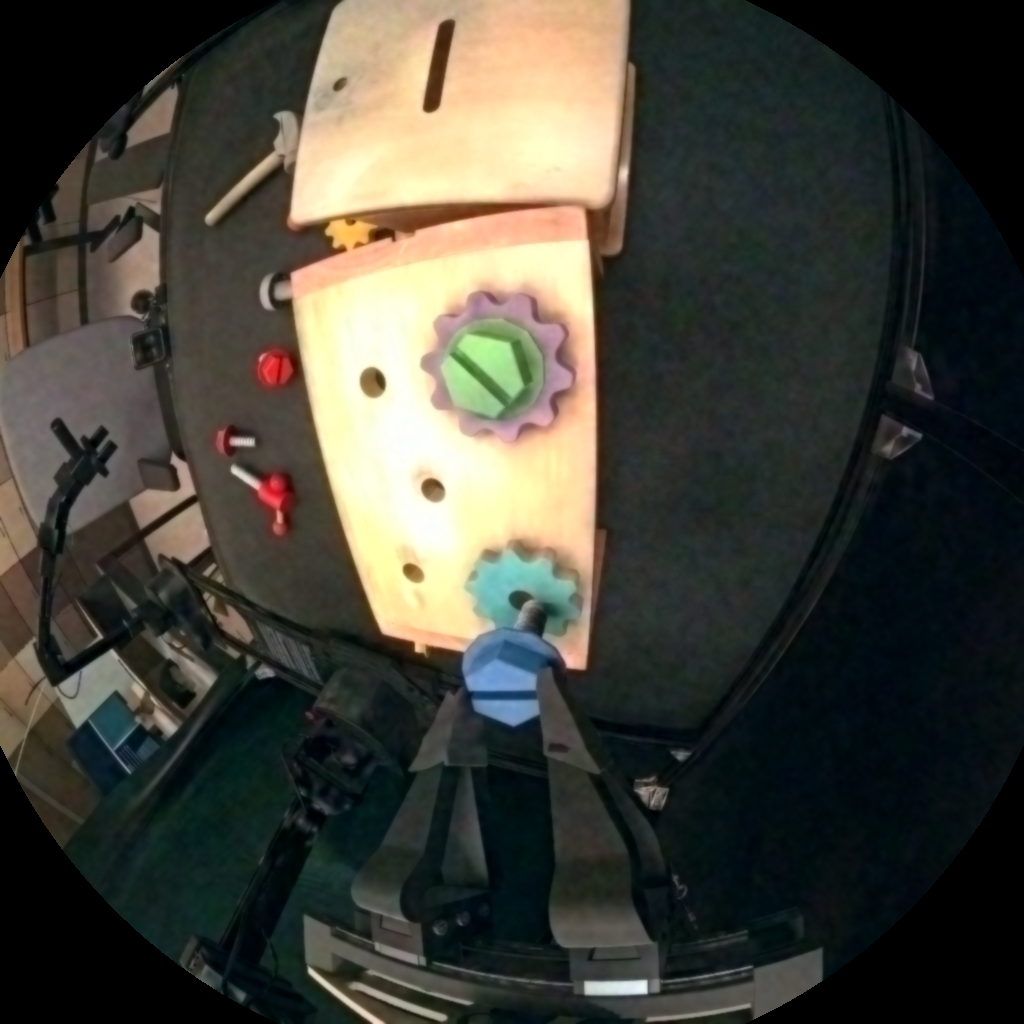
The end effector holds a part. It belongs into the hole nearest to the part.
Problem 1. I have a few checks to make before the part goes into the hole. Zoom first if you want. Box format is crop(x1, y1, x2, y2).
crop(470, 560, 630, 720)
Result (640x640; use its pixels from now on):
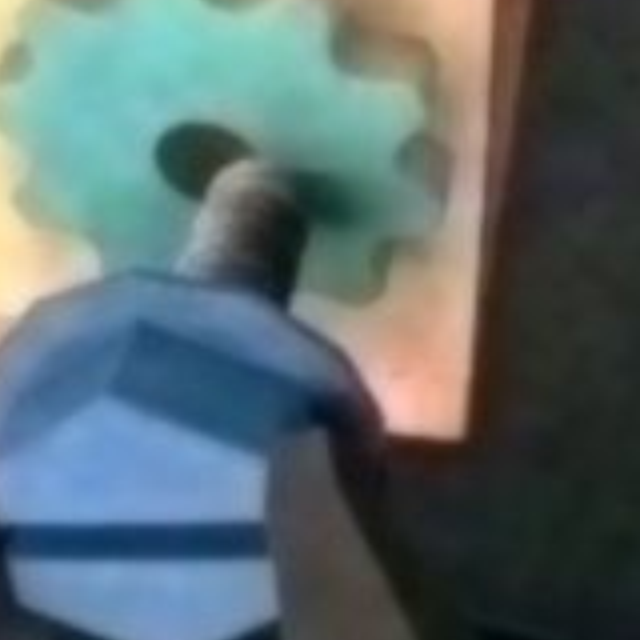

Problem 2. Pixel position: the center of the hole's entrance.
(207, 164)

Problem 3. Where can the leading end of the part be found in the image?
(257, 199)

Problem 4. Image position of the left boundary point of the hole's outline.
(155, 146)

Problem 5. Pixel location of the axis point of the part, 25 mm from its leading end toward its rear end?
(216, 317)

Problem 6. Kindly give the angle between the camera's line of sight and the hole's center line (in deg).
44

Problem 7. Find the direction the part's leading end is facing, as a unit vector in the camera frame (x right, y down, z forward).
[0.21, -0.22, 0.95]

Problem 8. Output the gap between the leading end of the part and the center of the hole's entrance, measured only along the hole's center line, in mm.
2.5

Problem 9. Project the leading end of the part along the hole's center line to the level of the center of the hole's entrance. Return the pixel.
(262, 184)

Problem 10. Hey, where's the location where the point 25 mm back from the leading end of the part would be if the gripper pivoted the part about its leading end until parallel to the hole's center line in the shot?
(200, 370)

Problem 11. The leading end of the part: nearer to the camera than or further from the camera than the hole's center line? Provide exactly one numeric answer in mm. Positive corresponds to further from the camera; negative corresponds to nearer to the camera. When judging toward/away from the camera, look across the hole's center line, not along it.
0.1

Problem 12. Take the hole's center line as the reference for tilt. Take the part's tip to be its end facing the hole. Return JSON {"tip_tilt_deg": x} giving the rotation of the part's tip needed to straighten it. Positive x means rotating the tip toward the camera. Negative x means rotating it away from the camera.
{"tip_tilt_deg": 17}

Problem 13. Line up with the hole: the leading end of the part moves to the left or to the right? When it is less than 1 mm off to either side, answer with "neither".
Left

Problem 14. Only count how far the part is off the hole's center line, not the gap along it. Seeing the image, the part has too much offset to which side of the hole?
The right
